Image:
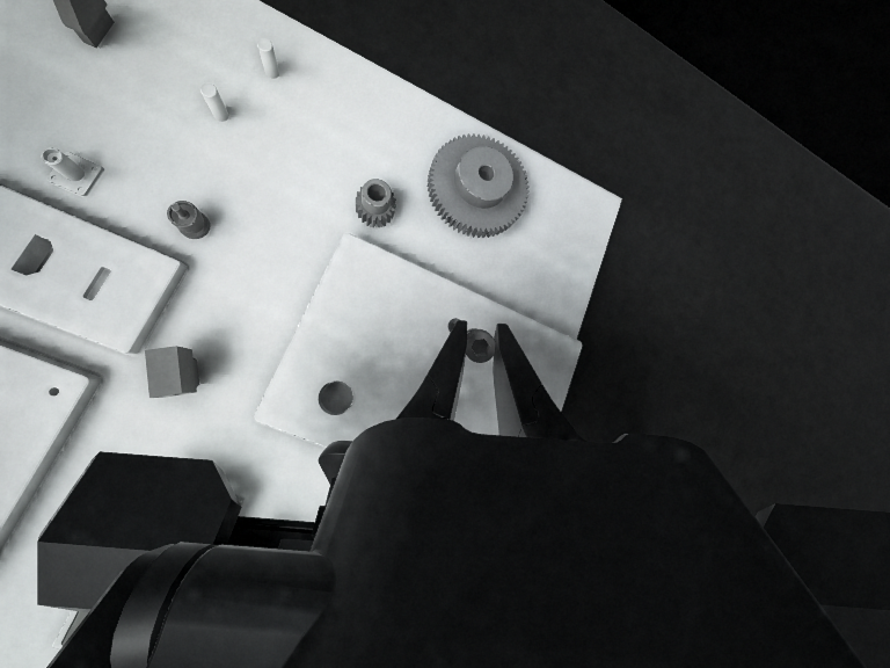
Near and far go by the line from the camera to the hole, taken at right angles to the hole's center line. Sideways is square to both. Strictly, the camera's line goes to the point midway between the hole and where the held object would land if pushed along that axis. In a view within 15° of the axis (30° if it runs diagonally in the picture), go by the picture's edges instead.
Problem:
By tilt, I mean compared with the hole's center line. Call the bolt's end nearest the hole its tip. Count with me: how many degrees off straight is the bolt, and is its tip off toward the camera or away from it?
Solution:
18 degrees, away from the camera.
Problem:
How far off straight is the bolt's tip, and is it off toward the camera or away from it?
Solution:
18°, away from the camera
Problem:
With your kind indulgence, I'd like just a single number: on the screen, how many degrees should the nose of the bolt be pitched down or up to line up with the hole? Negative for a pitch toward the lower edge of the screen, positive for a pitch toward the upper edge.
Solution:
-9°
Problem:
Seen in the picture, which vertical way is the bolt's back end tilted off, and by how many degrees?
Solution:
Down, 9°
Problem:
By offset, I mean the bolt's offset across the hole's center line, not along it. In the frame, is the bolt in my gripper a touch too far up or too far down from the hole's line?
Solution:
down
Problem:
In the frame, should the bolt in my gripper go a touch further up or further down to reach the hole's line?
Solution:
up
